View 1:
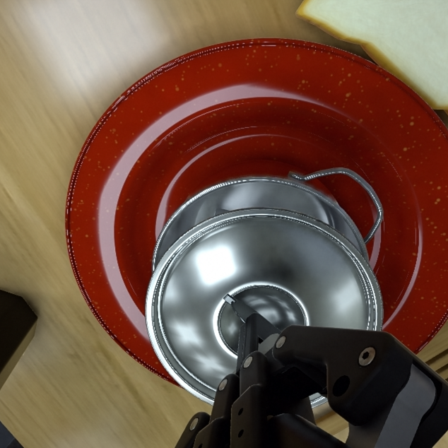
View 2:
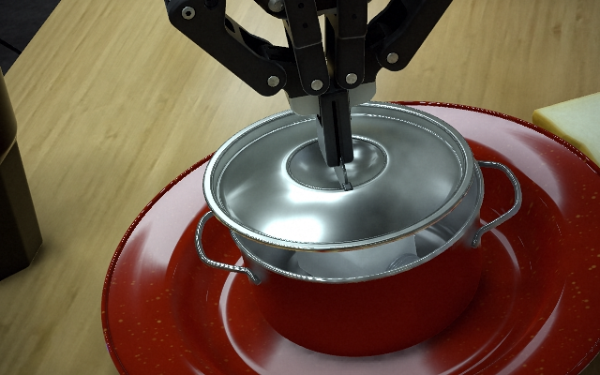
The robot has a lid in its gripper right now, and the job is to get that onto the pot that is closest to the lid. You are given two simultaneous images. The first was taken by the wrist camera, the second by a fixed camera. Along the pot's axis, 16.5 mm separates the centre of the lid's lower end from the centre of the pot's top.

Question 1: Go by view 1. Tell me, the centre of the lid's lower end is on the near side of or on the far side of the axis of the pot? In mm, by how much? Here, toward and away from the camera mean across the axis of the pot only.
10.5 mm to the far side

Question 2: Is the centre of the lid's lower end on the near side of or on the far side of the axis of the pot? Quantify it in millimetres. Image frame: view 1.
10.5 mm to the far side

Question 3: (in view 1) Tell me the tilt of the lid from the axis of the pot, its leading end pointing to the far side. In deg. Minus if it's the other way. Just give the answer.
6

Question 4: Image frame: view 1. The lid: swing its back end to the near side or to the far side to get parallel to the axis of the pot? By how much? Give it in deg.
6° to the far side

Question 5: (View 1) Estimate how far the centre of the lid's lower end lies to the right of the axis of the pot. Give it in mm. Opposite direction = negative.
2.1

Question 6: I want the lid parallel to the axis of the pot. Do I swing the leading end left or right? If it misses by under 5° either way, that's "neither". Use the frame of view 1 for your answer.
neither
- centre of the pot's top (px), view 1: (259, 281)
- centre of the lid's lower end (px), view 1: (262, 315)
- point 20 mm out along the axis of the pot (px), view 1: (258, 302)
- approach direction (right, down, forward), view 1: [0.05, -0.40, 0.91]
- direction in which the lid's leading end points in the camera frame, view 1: [0.05, -0.31, 0.95]
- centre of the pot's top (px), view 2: (352, 192)
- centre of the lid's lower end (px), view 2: (338, 178)
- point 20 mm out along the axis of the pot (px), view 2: (347, 158)
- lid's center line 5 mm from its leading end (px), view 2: (337, 169)
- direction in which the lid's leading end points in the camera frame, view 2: [0.10, 0.83, 0.55]
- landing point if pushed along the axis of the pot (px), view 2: (343, 206)
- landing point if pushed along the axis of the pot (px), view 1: (262, 297)
